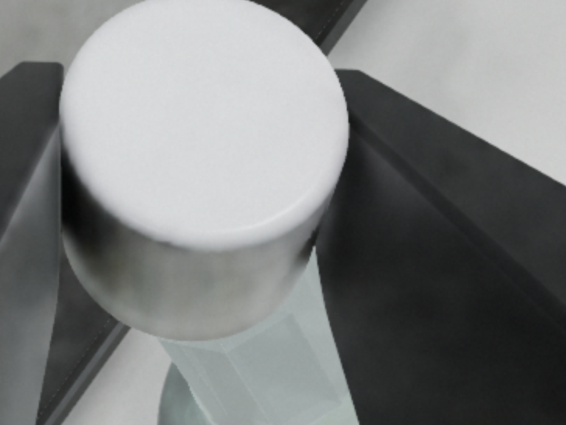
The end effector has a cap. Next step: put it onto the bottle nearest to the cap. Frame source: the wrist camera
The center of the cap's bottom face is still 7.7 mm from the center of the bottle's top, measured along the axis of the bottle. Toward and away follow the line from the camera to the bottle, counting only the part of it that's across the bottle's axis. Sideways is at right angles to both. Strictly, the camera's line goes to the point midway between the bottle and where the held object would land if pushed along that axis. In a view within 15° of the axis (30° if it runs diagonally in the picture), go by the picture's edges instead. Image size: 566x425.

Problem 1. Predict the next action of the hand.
Swing the cap's rear end 15 degrees left and 22 degrees to the far side, pivoting on its lower end. Then slide it straight on.
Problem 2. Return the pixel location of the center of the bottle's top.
(220, 266)
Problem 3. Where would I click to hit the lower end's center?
(185, 218)
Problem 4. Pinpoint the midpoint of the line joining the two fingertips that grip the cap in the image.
(165, 120)
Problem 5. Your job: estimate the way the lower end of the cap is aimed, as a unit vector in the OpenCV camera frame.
[0.00, 0.57, 0.82]
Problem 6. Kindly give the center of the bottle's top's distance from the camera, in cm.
11.7 cm
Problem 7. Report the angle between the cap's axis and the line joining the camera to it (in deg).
24 degrees
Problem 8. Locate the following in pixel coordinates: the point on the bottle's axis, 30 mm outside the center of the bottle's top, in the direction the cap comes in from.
(100, 62)
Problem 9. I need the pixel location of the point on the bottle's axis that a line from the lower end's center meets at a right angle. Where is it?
(193, 220)
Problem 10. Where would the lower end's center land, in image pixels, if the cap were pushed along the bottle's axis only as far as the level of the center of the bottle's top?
(213, 263)
